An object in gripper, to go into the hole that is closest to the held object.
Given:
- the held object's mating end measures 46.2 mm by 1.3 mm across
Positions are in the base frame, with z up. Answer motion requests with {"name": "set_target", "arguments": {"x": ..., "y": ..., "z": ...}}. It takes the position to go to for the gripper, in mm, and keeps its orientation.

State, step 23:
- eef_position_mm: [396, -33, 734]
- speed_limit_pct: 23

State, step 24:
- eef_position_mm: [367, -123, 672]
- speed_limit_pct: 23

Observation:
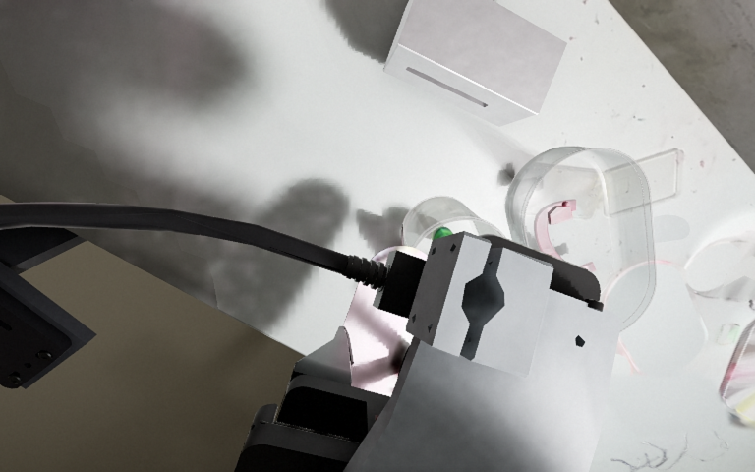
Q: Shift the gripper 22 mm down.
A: {"name": "set_target", "arguments": {"x": 367, "y": -123, "z": 650}}
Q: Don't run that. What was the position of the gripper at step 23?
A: [396, -33, 734]
